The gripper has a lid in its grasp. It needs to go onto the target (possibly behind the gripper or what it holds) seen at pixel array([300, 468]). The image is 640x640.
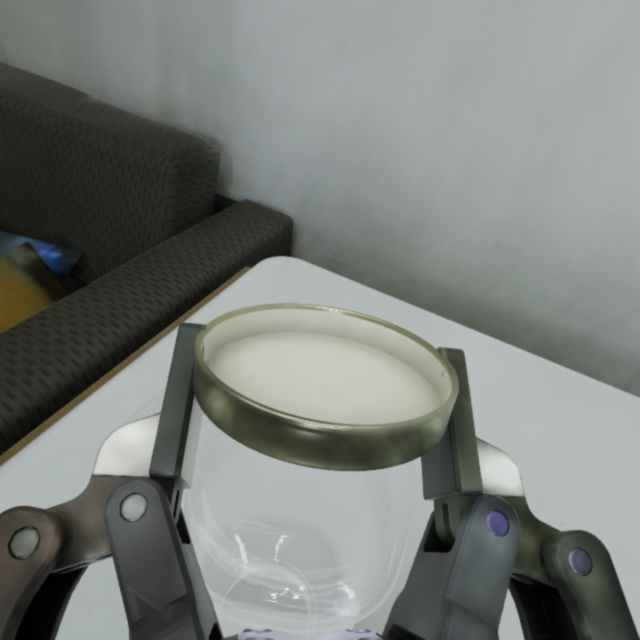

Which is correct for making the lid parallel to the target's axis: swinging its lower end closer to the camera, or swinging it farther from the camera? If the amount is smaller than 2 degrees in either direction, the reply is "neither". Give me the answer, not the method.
farther

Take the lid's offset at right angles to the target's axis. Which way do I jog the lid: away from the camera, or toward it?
away

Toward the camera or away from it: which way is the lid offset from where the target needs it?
Toward

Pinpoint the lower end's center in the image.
[321, 386]

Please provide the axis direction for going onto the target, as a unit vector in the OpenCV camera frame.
[-0.16, 0.76, 0.63]

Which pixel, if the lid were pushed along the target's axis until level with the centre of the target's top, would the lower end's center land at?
[299, 478]

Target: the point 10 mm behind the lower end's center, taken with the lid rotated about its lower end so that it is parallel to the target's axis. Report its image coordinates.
[328, 359]

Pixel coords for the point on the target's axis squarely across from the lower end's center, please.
[323, 376]

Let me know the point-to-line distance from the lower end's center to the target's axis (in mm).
3.7 mm
